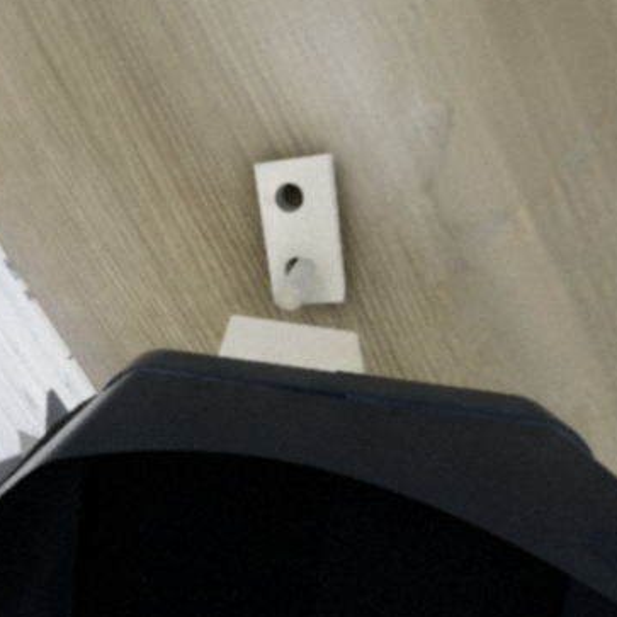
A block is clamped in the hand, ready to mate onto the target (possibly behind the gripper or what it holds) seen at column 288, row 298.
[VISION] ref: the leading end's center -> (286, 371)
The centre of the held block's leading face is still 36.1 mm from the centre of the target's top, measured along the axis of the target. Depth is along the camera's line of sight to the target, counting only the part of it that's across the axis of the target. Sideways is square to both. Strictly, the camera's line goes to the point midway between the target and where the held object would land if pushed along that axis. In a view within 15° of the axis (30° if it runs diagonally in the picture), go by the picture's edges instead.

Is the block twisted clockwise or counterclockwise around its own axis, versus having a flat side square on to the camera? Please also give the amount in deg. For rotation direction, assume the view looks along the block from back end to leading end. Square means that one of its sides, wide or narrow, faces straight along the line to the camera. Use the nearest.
clockwise, 4 degrees
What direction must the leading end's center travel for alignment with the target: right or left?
left
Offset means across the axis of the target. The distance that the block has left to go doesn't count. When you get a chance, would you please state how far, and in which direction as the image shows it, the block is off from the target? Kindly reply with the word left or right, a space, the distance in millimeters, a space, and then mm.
right 8 mm
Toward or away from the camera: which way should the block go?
Toward the camera
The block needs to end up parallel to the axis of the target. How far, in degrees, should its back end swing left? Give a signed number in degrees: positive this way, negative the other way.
11
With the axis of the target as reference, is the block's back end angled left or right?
right
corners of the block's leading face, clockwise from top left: (229, 313), (359, 330), (337, 423), (222, 407)
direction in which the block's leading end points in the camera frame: [0.07, -0.41, 0.91]
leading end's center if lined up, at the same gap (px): (260, 350)
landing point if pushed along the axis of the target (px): (308, 314)
